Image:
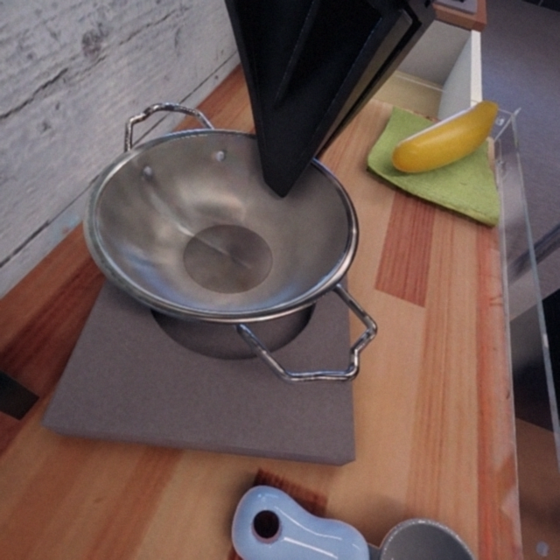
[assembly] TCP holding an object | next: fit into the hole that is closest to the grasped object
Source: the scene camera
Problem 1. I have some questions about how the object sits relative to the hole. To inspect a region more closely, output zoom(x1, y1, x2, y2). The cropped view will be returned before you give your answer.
zoom(90, 100, 390, 400)
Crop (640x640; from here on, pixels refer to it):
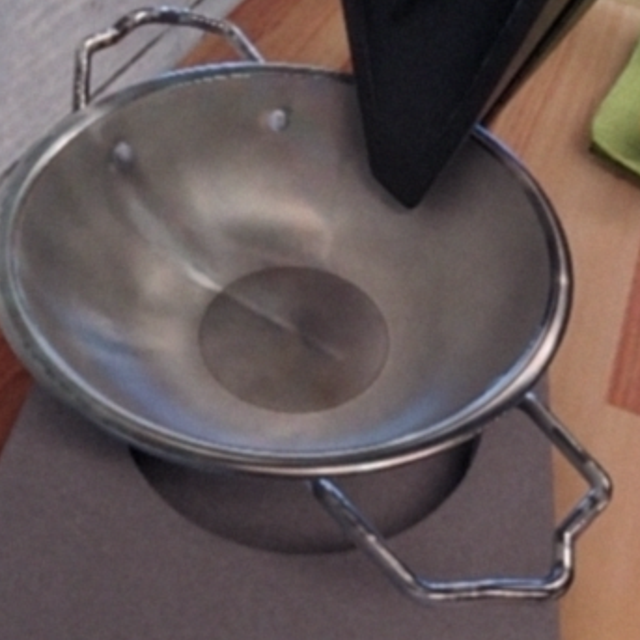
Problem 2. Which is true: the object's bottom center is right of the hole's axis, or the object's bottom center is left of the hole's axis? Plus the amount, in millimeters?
Left, 4 mm
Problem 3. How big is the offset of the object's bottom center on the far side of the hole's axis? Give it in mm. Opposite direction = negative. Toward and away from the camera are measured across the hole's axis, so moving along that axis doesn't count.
+1
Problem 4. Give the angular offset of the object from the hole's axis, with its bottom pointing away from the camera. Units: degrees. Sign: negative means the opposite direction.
-1
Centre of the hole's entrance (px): (309, 382)
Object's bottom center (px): (294, 336)
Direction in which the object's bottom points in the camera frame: [-0.15, 0.58, 0.80]
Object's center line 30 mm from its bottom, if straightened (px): (300, 227)
